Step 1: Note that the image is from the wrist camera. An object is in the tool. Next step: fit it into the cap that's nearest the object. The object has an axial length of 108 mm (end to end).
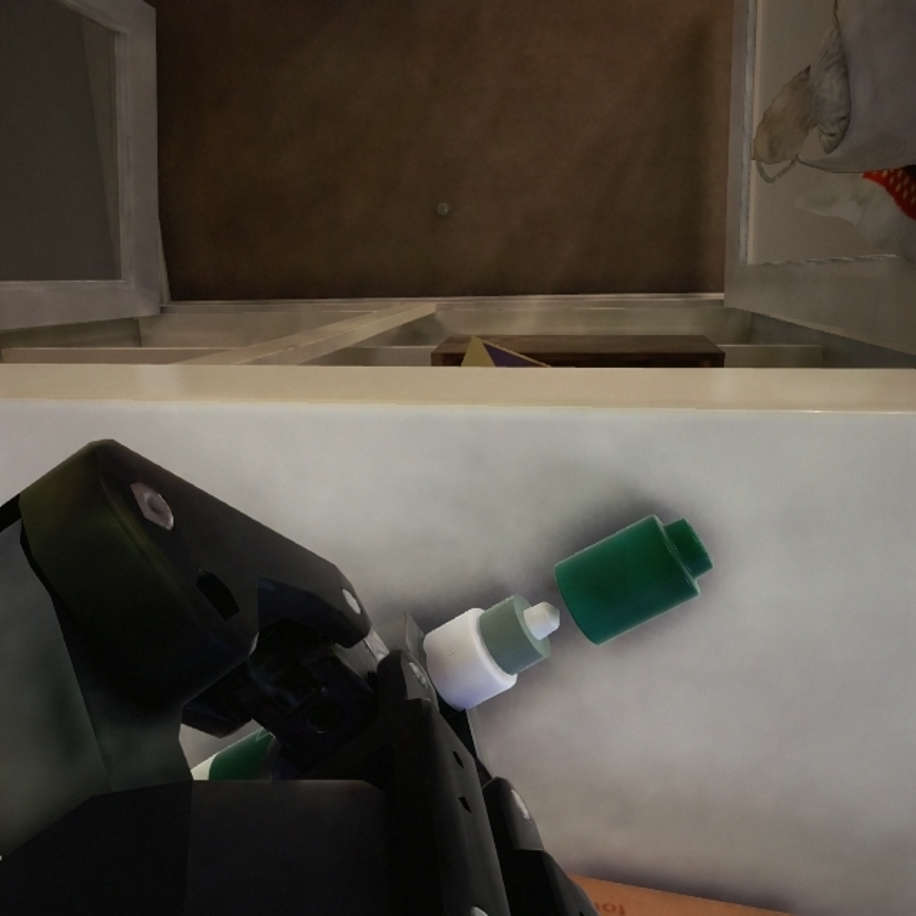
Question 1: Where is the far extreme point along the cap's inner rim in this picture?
(584, 600)
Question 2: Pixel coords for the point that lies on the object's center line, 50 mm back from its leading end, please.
(371, 711)
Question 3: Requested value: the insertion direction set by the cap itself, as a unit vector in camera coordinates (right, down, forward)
[0.82, -0.50, -0.27]
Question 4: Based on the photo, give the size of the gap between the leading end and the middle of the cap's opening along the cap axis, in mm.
3 mm
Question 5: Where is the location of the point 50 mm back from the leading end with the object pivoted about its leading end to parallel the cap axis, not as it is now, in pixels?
(369, 706)
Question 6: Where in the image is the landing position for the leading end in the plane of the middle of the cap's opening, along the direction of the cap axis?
(573, 603)
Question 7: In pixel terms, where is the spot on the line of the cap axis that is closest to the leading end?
(563, 611)
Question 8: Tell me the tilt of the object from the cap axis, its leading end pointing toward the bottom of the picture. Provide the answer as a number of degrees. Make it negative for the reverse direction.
-1
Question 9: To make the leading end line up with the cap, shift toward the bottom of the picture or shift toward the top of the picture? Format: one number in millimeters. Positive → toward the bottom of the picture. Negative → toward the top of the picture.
1
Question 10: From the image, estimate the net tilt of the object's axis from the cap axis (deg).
1°
